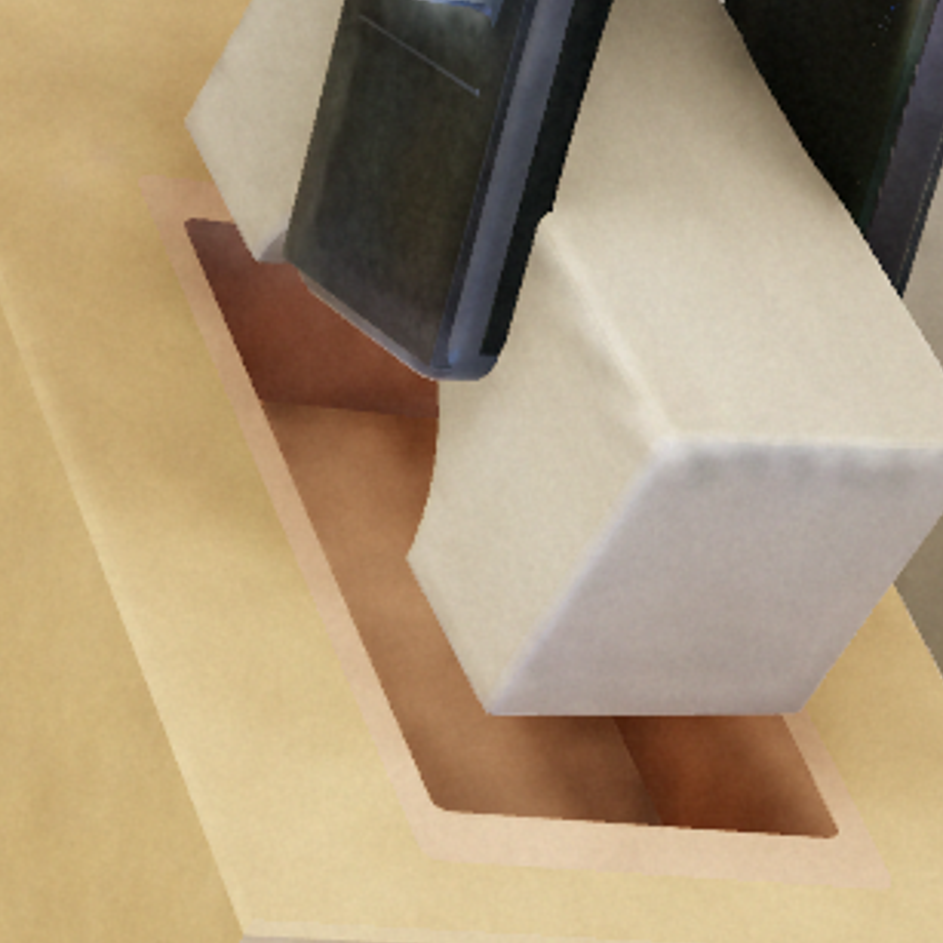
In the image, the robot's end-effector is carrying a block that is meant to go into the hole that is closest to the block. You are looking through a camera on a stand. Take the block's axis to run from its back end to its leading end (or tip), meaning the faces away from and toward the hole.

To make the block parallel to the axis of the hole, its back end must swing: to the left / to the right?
Left
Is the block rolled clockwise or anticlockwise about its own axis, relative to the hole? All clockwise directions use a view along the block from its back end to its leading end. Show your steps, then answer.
Across its leading end, its midline runs from (333, 132) to (646, 719)
Matched to the hole, that would run from (376, 137) to (600, 717)
So it's rolled about 8° anticlockwise
Answer: Anticlockwise
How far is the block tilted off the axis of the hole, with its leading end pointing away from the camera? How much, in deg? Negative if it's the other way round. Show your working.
If it were straight, the block would be seen about 57° from end-on
It's seen about 55° from end-on
Its back end leans 57 - 55 = 2° nearer to the camera, so its leading end points further from the camera
Answer: 2
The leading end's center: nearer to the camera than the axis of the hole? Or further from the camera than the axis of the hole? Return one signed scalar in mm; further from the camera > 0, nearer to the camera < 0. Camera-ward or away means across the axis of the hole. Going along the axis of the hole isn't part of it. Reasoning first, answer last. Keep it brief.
Leading end at (483, 413), hole at (500, 517)
Gap along the axis ≈ 6.2 mm
Pushed straight in, it lands at (452, 474)
Its miss has a component of 15.4 px further from the camera
Scale that way ≈ 7.31 px/mm
Offset = 15.4 / 7.31 = 2.1 mm
Answer: 2.1
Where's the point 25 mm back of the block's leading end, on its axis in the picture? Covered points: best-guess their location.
(633, 175)
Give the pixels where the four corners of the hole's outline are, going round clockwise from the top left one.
(179, 215), (557, 263), (843, 839), (434, 811)
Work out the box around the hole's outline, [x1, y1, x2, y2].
[179, 215, 843, 839]
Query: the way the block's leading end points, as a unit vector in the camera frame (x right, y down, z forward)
[-0.44, 0.67, 0.60]
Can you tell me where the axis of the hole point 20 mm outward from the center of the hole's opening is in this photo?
(604, 316)
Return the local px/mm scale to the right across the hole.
13.2
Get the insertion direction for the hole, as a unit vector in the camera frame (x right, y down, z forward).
[-0.38, 0.73, 0.57]
